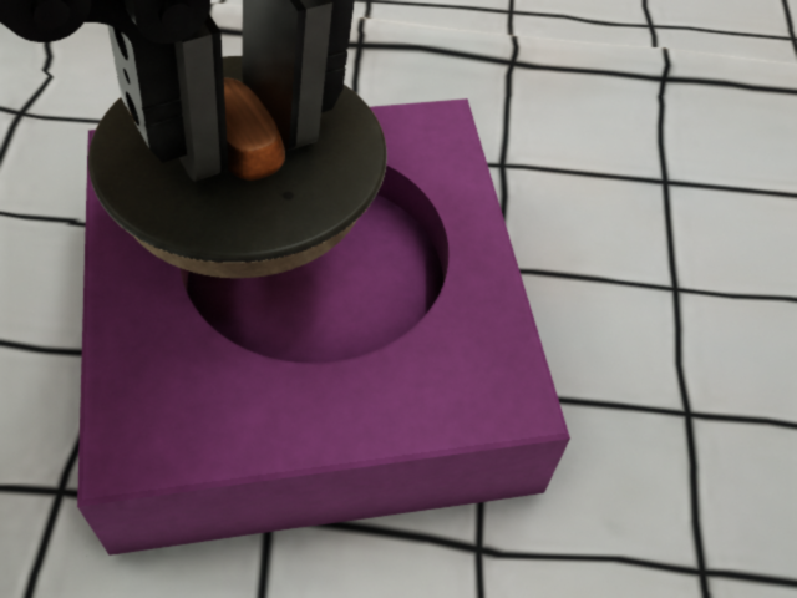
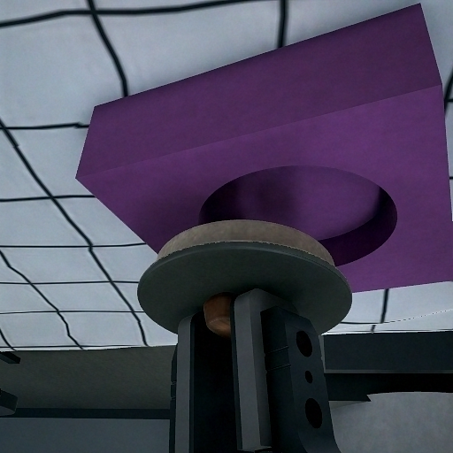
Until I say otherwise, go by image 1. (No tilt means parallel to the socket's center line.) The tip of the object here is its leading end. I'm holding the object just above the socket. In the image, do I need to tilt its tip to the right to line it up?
Yes
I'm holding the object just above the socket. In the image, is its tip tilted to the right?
No
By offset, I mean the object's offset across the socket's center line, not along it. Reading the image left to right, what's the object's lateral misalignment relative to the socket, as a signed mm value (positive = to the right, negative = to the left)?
-14.5 mm
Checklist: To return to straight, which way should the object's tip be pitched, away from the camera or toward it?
The tip should be pitched 4° away from the camera.
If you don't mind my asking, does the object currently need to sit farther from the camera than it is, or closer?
closer
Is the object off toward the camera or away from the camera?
away from the camera
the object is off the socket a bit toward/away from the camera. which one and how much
away, 5.6 mm
